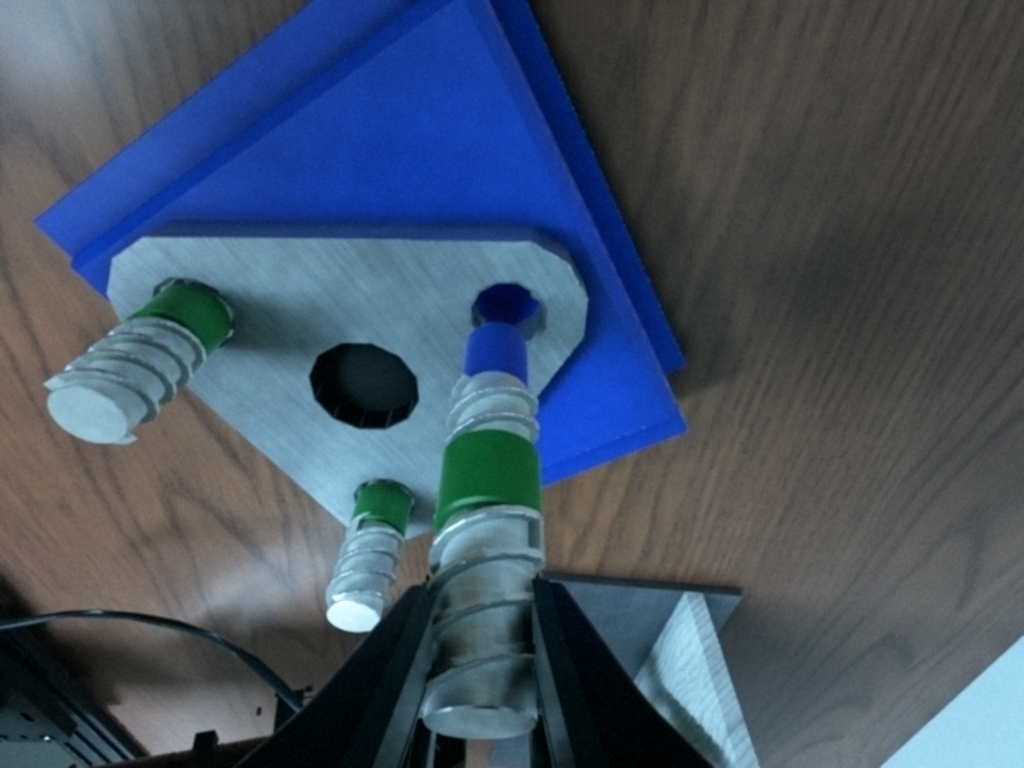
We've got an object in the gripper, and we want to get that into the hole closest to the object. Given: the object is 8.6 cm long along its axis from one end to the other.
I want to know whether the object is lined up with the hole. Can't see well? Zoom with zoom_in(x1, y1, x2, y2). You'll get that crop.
zoom_in(340, 260, 660, 580)
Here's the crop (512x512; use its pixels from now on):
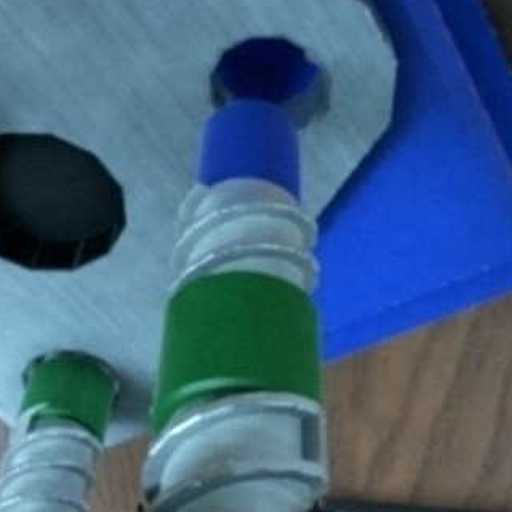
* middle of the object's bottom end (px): (250, 129)
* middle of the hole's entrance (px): (266, 92)
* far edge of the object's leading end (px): (250, 162)
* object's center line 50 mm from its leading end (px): (239, 395)
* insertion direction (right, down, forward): [0.00, -0.58, 0.81]
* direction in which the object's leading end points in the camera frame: [0.01, -0.69, 0.73]
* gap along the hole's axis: 17.9 mm
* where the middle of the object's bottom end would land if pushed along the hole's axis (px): (253, 78)
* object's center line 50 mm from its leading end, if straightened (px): (240, 356)
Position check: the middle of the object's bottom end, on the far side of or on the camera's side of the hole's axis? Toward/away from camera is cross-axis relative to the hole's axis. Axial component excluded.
camera's side
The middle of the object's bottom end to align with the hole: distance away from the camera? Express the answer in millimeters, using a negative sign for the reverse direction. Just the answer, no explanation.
2.8
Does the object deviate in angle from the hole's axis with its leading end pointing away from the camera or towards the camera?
towards
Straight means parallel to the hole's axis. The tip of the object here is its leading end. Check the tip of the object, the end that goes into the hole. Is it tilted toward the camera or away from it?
Toward the camera
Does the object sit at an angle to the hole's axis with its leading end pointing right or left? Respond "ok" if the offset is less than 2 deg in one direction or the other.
ok
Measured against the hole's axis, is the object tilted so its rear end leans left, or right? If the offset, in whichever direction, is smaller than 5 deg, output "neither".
neither
